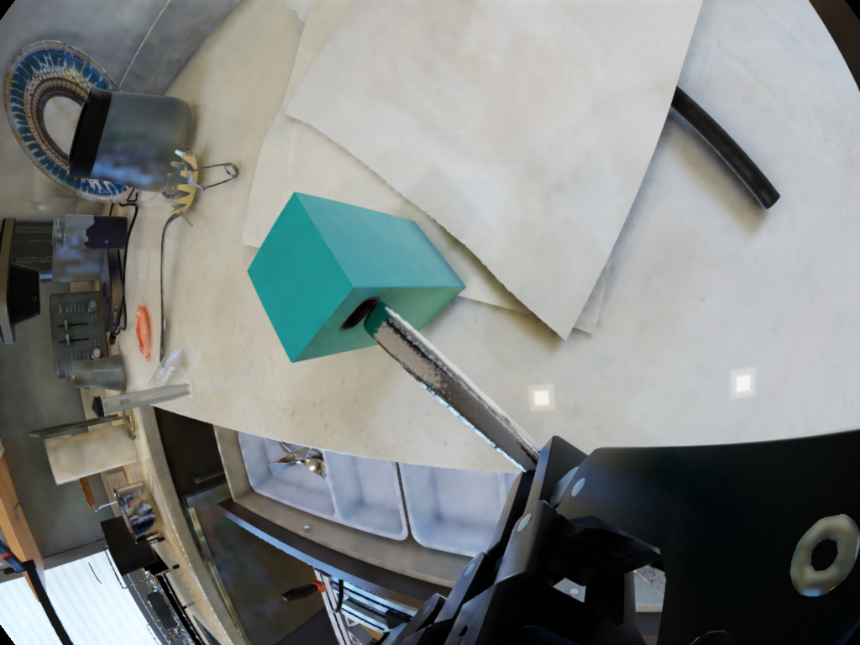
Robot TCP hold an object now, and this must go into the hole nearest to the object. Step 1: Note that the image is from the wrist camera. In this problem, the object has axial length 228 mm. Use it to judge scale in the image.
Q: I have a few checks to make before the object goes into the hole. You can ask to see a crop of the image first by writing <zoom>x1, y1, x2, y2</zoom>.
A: <zoom>310, 260, 470, 420</zoom>
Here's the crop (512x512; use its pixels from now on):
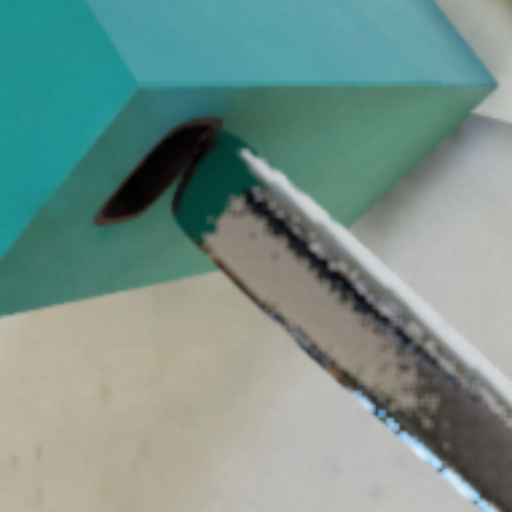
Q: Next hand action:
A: Swing the object's back end 11° to the left and 16° away from the viewer, pivoting on its leading end. Move the object 4 mm to the left. Then guide it straight in.
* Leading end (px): (191, 166)
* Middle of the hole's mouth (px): (157, 173)
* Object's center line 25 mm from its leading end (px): (316, 284)
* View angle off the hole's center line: 68°
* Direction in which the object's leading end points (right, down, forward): [-0.67, -0.56, 0.48]
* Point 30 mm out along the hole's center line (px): (281, 365)
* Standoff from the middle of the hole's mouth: 2 mm
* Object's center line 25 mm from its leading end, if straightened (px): (296, 326)
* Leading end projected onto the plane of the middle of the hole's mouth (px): (183, 154)
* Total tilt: 19°
